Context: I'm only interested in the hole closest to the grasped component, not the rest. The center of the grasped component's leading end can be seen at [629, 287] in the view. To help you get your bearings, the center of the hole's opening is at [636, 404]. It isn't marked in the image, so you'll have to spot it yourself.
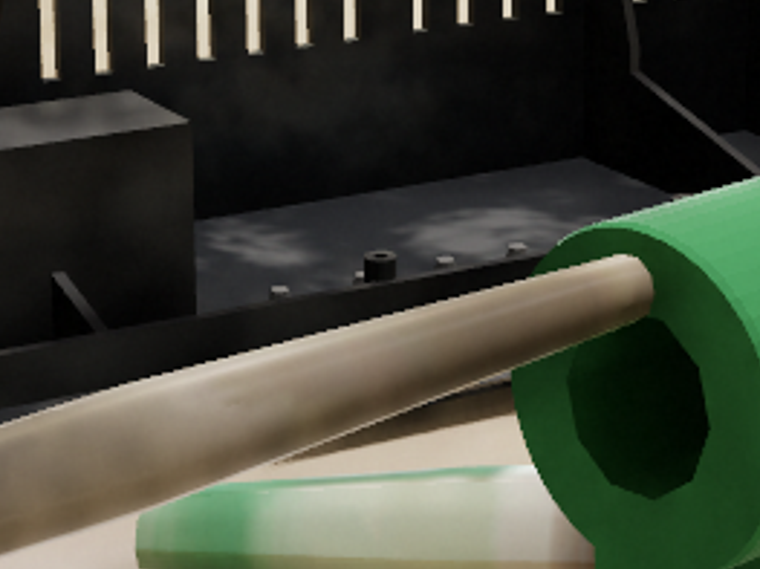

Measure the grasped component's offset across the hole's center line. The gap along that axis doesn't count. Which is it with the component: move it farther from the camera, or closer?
Move it farther from the camera, 3.2 mm.
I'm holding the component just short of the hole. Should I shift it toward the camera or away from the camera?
I should shift it away from the camera.
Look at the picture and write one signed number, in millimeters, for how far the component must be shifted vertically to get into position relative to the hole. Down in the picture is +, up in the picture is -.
+6.6 mm
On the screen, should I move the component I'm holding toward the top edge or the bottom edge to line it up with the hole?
bottom
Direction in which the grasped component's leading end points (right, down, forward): [0.74, -0.17, 0.65]
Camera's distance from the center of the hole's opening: 15.9 cm
